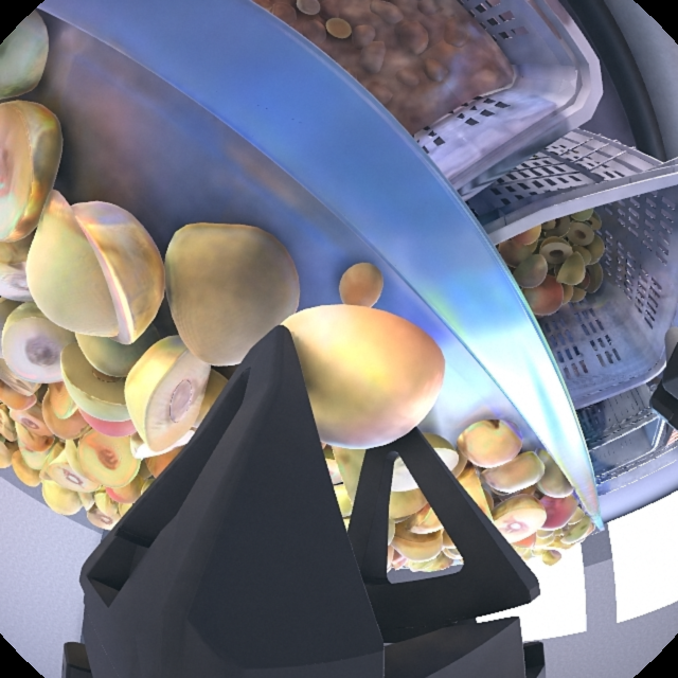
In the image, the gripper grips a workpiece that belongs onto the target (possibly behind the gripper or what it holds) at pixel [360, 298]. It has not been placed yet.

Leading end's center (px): (355, 366)
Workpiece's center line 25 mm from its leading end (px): (343, 440)
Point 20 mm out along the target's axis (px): (358, 334)
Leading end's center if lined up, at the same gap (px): (356, 366)
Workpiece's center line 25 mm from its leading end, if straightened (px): (351, 437)
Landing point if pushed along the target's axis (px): (359, 298)

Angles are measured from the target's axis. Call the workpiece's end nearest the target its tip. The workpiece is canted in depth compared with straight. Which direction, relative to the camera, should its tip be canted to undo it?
Away from the camera

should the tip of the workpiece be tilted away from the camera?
yes

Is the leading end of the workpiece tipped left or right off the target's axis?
Right

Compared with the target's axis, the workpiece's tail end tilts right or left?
Left
